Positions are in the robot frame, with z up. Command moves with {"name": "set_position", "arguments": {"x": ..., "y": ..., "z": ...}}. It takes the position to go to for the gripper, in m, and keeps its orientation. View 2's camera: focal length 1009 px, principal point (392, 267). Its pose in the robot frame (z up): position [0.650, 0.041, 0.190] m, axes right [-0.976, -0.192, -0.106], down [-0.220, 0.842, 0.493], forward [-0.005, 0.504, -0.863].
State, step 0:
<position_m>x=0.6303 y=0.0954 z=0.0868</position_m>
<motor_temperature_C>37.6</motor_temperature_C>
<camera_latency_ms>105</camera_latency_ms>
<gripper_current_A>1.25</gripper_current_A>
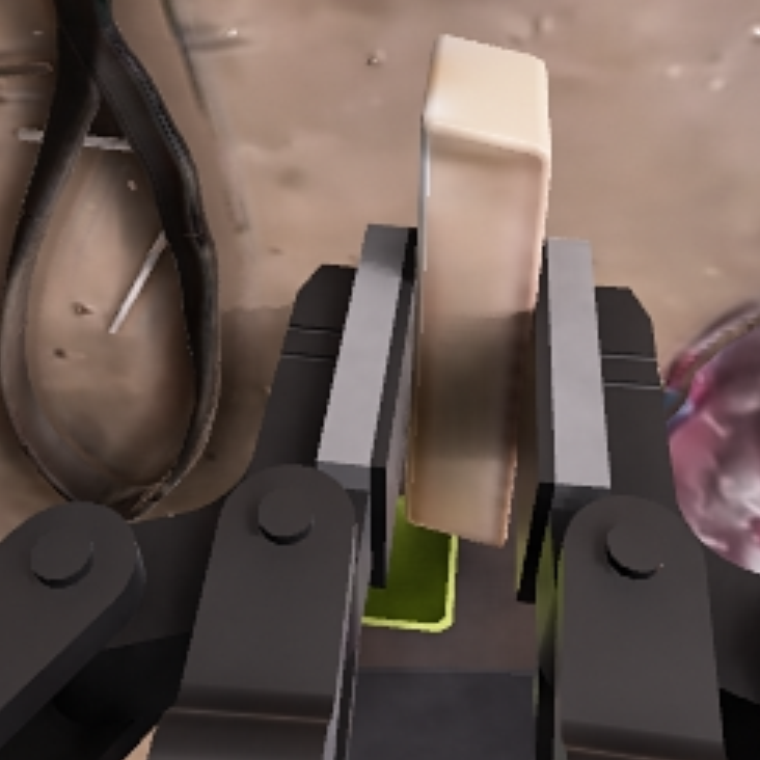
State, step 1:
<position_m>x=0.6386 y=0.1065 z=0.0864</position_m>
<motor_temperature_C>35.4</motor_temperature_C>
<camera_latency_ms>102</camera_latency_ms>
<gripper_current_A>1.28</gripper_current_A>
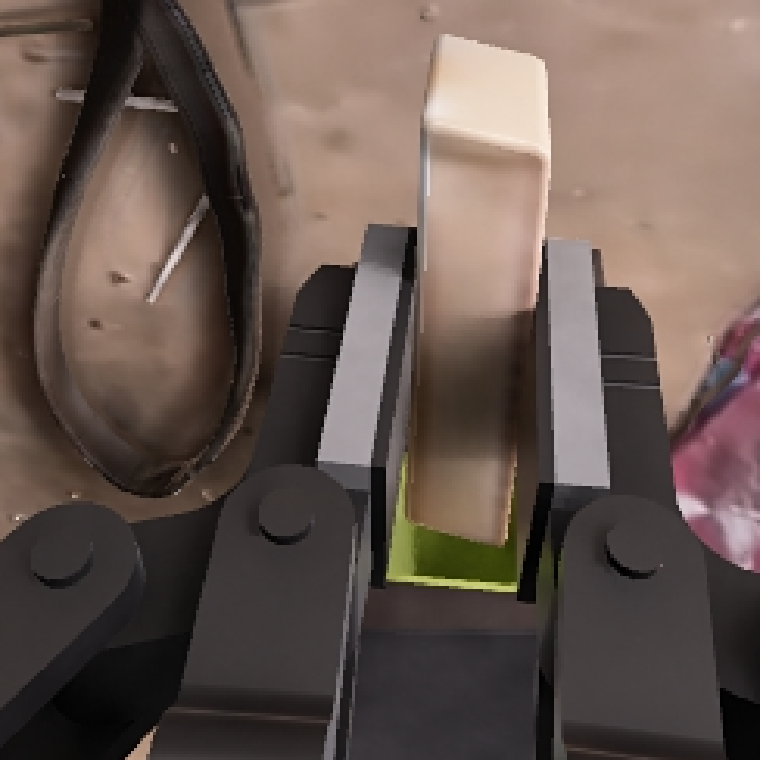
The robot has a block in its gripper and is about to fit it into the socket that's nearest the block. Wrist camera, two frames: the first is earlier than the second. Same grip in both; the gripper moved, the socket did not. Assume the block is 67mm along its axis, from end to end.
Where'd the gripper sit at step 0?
x=0.6303 y=0.0954 z=0.0868
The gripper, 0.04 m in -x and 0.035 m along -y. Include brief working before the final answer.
Now at x=0.6386 y=0.1065 z=0.0864
Move by x=-0.0400 y=-0.0350 z=0.0000
x: 0.6386 - 0.0400 = 0.5986
y: 0.1065 - 0.0350 = 0.0715
z: 0.0864 + 0.0000 = 0.0864
=> {"name": "set_position", "arguments": {"x": 0.5986, "y": 0.0715, "z": 0.0864}}
